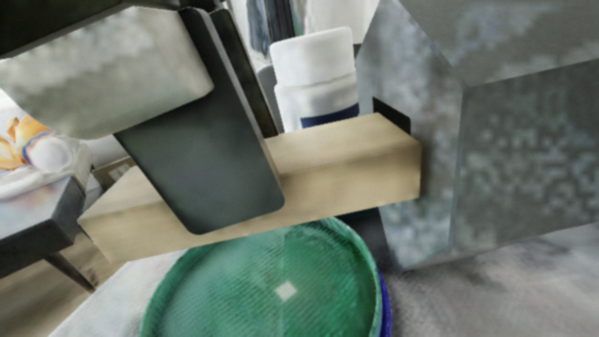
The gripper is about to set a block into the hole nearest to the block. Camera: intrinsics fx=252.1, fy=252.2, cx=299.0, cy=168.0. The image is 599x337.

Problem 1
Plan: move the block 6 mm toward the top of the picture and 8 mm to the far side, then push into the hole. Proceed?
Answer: Yes. It's already straight, so go ahead.
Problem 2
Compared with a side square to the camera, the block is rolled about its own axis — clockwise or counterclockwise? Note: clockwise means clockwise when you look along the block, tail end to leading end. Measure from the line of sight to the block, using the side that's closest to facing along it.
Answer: Clockwise
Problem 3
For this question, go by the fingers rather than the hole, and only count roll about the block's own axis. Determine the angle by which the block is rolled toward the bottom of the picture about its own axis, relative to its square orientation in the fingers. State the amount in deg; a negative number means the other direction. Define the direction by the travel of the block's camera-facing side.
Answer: -3
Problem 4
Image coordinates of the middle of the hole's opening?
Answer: (389, 131)
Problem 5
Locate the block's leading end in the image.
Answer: (397, 150)
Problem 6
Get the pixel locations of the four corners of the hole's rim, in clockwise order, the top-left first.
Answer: (372, 95), (410, 118), (410, 175), (375, 140)
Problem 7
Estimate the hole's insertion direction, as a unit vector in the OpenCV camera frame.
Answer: [0.98, -0.22, -0.02]
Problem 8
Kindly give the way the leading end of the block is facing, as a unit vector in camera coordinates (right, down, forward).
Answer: [0.98, -0.22, 0.00]
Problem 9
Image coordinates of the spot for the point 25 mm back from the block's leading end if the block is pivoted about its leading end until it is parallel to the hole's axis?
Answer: (307, 169)
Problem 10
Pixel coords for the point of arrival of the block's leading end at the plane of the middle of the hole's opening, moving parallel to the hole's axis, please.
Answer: (403, 148)
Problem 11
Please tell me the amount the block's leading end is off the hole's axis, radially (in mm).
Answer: 10 mm
